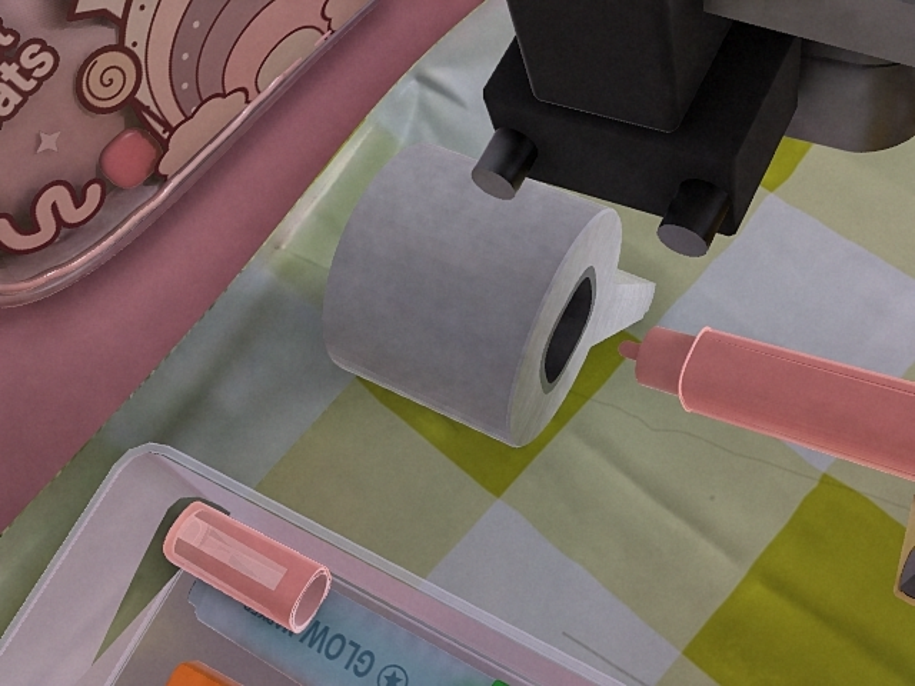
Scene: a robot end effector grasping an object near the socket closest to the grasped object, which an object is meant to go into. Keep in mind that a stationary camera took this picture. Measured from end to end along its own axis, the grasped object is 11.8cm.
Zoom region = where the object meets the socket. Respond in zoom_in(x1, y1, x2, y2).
zoom_in(445, 130, 915, 600)
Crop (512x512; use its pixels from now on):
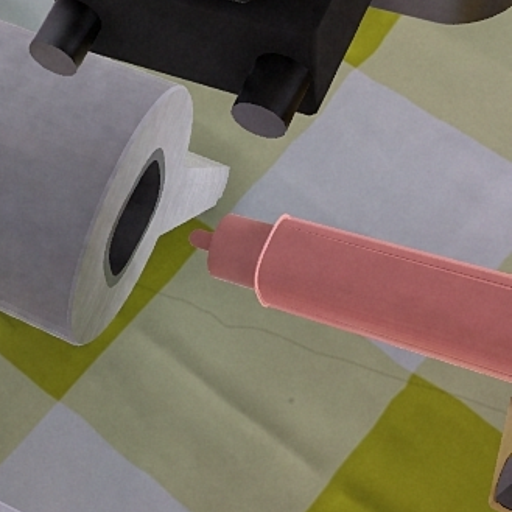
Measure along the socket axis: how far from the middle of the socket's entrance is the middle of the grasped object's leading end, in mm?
9.0 mm
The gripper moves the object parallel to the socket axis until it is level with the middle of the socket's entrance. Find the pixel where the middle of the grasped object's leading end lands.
(143, 216)
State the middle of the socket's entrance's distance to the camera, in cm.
18.6 cm
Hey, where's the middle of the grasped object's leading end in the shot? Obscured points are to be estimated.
(190, 236)
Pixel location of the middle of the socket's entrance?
(135, 219)
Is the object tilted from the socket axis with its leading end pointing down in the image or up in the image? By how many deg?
Down, 6°
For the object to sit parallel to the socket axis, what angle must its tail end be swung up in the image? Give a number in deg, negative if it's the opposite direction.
-6
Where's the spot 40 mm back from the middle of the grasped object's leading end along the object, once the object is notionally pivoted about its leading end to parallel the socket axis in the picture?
(418, 329)
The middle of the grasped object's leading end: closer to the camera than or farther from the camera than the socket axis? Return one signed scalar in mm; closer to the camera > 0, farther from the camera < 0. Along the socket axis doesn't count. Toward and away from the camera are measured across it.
-4.8
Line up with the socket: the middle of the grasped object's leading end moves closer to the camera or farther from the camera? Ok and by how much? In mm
Closer, 4.8 mm
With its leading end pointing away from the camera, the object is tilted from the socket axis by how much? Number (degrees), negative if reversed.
14
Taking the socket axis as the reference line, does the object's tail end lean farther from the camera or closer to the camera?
Closer
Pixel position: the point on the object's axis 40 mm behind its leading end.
(421, 302)
